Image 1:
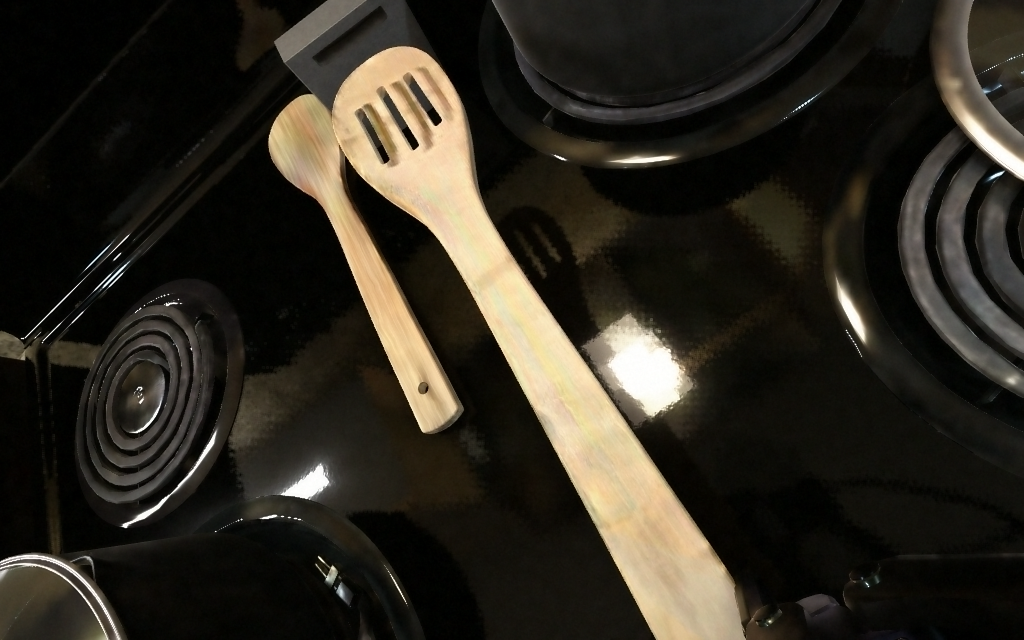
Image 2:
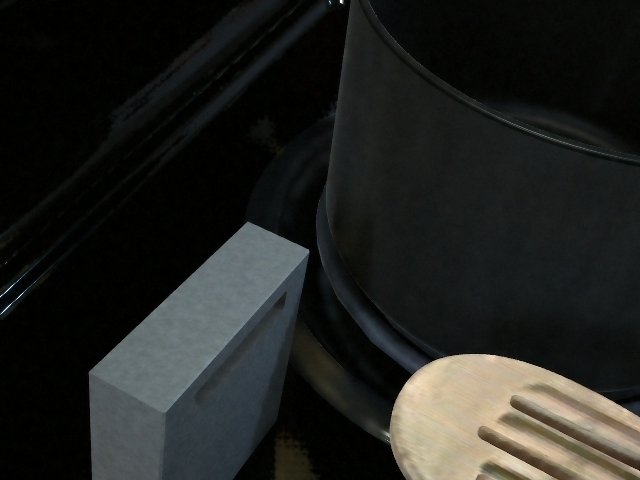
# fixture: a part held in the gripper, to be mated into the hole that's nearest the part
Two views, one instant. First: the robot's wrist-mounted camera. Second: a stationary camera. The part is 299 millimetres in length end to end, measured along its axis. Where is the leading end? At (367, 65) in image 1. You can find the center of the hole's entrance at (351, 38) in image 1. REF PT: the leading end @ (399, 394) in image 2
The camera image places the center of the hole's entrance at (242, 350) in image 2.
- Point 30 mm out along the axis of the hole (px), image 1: (369, 68)
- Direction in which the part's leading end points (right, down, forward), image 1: [-0.45, -0.77, 0.45]

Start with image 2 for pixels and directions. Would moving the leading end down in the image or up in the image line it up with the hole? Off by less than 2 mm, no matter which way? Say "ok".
Down

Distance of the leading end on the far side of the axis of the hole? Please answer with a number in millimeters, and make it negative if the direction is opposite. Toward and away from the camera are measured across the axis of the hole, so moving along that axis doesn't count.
-8.0

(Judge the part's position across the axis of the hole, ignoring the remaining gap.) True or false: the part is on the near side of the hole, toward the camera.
True
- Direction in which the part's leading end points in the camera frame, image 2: [-0.88, -0.39, 0.28]
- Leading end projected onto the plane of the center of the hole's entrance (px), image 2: (248, 319)

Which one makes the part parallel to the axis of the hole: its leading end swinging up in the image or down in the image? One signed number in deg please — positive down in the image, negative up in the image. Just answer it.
0
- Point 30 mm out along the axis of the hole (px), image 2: (340, 400)
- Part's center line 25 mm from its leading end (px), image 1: (384, 94)
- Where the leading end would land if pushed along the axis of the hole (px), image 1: (339, 20)

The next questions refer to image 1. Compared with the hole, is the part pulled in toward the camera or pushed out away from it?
Pulled in

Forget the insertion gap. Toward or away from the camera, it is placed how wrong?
Too much toward the camera
